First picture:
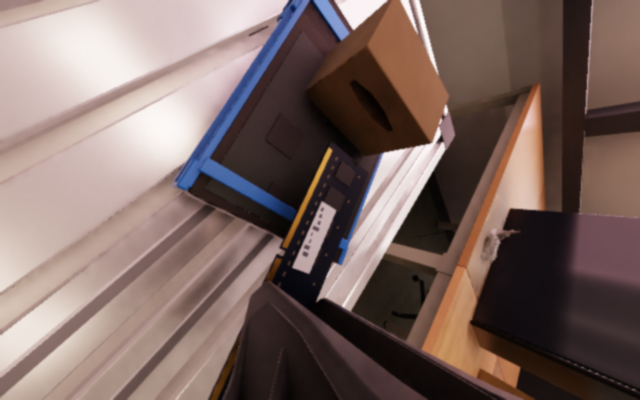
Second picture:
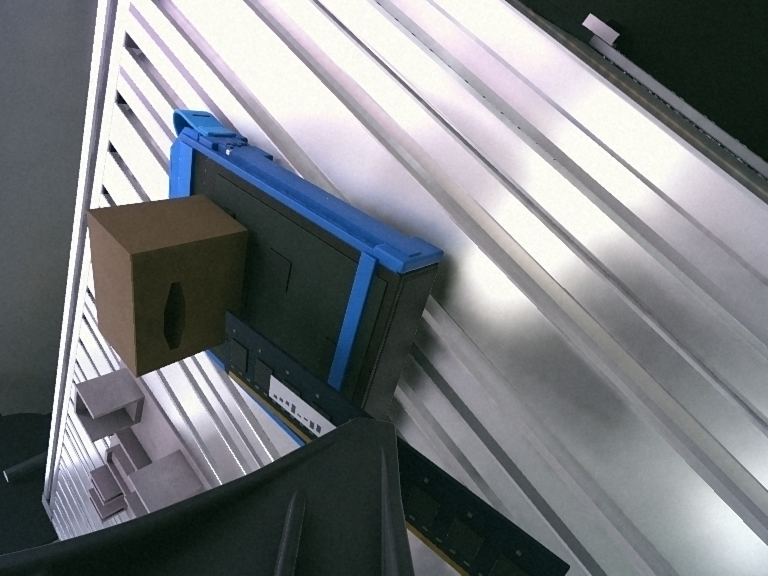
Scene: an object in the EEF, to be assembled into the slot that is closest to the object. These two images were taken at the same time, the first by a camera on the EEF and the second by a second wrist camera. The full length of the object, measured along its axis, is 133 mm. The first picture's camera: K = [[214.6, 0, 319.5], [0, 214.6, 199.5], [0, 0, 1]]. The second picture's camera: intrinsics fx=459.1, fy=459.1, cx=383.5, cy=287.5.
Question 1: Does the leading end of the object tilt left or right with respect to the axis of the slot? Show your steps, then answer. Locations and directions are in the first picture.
Leading end at (350, 158)
50 mm back along its center line: (310, 248)
If it were straight, that would be at (307, 247)
The difference has a component of 3.4 px right
At about 2.17 px/mm, that's 3.4 / 2.17 = 1.6 mm
Its back end leans asin(1.6 / 50) = 2° that way, so its leading end points left
=> left
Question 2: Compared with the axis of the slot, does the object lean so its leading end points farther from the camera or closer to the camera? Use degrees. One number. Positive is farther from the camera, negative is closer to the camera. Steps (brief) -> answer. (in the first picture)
If it were straight, the object would be seen about 60° from end-on
It's seen about 65° from end-on
Its back end leans 65 - 60 = 5° farther from the camera, so its leading end points closer to the camera
=> -5
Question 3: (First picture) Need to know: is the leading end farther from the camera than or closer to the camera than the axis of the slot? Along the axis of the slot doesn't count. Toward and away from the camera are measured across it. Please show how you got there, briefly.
The first picture: leading end at (350, 158), slot at (372, 107)
The second picture: leading end at (226, 341), slot at (174, 317)
Let g be the gap along the axis, d the offset away from the first picture's camera, and s the offset to the right in the first picture
s ≈ 0.8 mm
In the first picture it looks 25.6 mm out along the axis: 0.73 g + 0.68 d = 25.6
In the second picture it looks 7.8 mm across the axis (right is positive): 1.0 d - 0.07 s = 7.8
Solving: g = 27.8 mm, d = 7.9 mm
=> farther
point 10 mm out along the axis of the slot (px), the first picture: (365, 122)
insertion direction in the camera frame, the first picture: [0.43, -0.86, 0.28]
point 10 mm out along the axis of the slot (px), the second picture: (187, 330)
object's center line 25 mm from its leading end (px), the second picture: (268, 375)
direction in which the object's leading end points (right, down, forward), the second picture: [-0.77, -0.44, 0.45]
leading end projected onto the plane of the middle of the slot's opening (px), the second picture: (188, 303)
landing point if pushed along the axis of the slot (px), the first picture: (369, 118)
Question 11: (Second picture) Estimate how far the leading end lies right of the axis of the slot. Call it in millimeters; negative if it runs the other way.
7.8
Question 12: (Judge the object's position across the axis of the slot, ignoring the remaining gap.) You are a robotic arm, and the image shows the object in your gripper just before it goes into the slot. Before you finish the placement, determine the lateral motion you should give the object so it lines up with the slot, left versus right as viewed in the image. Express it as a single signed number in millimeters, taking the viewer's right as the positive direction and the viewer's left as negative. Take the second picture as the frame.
-7.8 mm
